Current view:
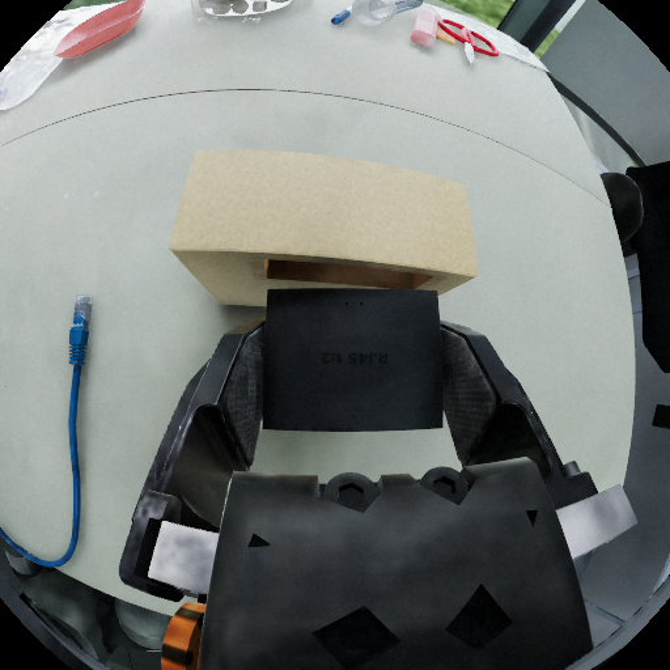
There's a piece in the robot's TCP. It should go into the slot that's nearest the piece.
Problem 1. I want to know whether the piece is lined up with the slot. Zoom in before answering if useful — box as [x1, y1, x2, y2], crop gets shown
[200, 160, 510, 470]
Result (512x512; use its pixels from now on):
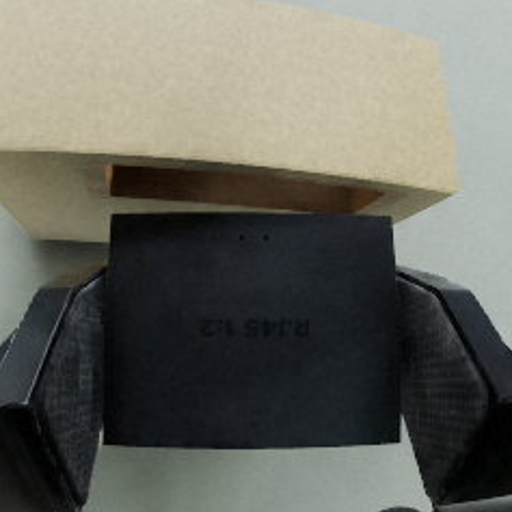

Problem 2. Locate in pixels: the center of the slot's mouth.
[244, 192]

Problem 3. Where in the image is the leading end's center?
[251, 226]

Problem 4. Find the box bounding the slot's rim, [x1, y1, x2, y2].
[104, 164, 387, 216]

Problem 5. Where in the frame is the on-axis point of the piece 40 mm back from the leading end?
[251, 421]

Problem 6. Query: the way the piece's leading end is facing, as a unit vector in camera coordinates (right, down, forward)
[0.01, -0.98, 0.19]

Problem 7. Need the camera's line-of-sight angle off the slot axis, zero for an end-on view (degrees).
71°

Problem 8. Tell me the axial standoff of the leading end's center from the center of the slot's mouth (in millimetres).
7 mm

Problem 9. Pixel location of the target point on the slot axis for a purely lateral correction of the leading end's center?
[243, 223]

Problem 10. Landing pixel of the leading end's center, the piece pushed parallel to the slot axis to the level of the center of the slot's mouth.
[251, 196]

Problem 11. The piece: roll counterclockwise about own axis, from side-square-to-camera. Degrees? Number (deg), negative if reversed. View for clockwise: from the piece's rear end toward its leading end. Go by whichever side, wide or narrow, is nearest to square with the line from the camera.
-3

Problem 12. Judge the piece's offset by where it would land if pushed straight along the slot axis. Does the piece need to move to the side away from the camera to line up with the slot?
No

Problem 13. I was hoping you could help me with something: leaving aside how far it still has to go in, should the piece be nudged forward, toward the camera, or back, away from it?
forward

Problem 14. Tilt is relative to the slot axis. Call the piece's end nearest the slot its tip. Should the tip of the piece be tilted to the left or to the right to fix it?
The tip should be tilted to the right.

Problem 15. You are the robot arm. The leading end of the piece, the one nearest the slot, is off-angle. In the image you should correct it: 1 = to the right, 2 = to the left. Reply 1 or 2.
1

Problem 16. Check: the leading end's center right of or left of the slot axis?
right

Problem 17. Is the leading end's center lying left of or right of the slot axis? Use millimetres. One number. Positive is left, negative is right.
-2

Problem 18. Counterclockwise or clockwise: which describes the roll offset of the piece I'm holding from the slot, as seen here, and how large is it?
Counterclockwise, 10°.

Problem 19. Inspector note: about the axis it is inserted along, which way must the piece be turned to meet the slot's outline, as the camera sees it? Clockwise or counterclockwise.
clockwise
